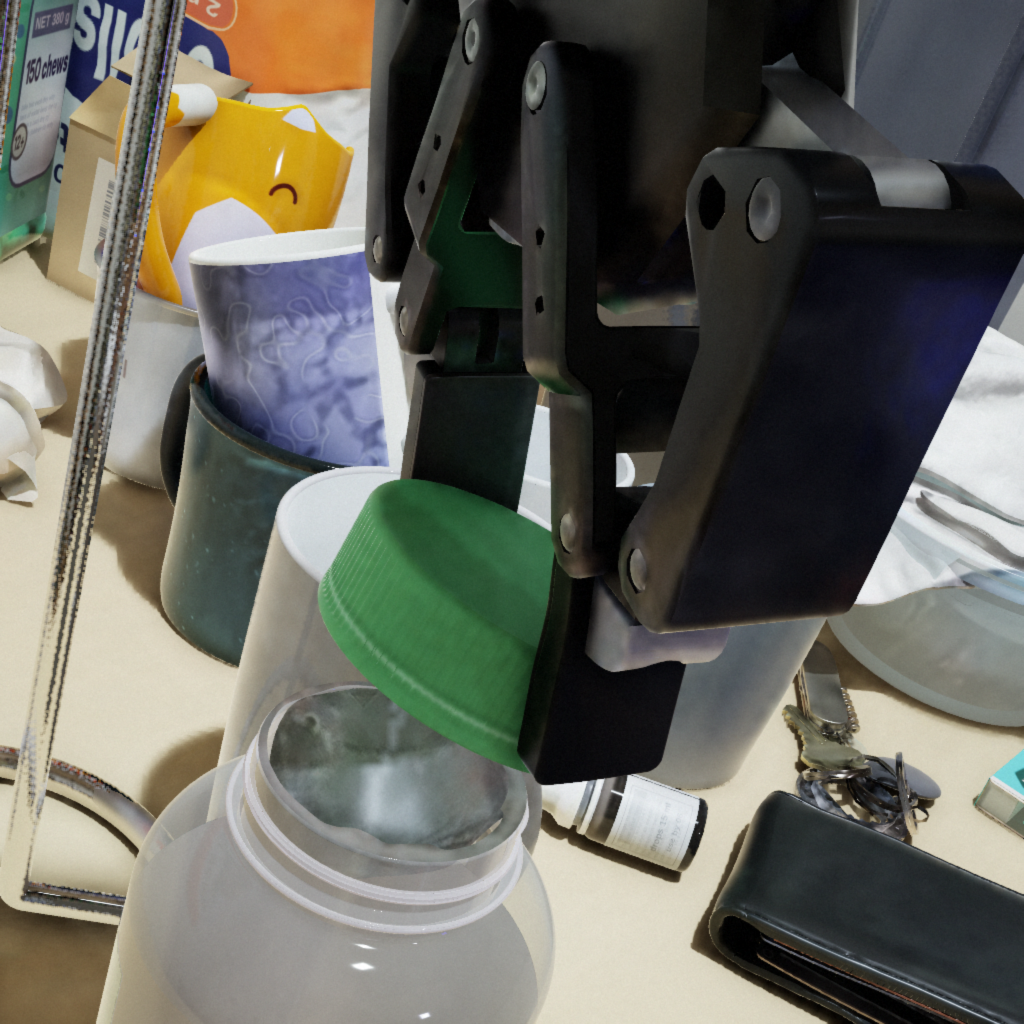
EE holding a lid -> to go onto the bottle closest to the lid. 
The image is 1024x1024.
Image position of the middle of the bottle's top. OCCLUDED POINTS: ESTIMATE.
(395, 764)
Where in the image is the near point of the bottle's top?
(363, 852)
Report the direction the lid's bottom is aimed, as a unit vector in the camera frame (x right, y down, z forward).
[-0.49, 0.82, 0.29]
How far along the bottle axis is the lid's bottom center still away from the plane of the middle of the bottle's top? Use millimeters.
23.3 mm
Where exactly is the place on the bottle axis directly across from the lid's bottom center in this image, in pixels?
(429, 656)
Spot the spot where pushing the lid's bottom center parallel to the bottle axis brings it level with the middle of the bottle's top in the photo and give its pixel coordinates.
(437, 773)
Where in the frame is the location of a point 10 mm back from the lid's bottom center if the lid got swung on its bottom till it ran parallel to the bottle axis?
(490, 617)
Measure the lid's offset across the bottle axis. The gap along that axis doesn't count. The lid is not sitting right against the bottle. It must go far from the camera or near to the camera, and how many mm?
Near to the camera, by 1.5 mm.
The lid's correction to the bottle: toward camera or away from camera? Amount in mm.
Toward camera, 1.5 mm.
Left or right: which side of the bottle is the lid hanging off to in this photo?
right
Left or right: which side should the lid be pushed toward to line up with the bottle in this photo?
left
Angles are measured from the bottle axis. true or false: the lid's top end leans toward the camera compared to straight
false
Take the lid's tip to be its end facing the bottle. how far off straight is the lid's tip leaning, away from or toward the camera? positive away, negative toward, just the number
-8°
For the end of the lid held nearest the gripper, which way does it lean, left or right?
right
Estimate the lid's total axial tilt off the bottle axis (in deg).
14
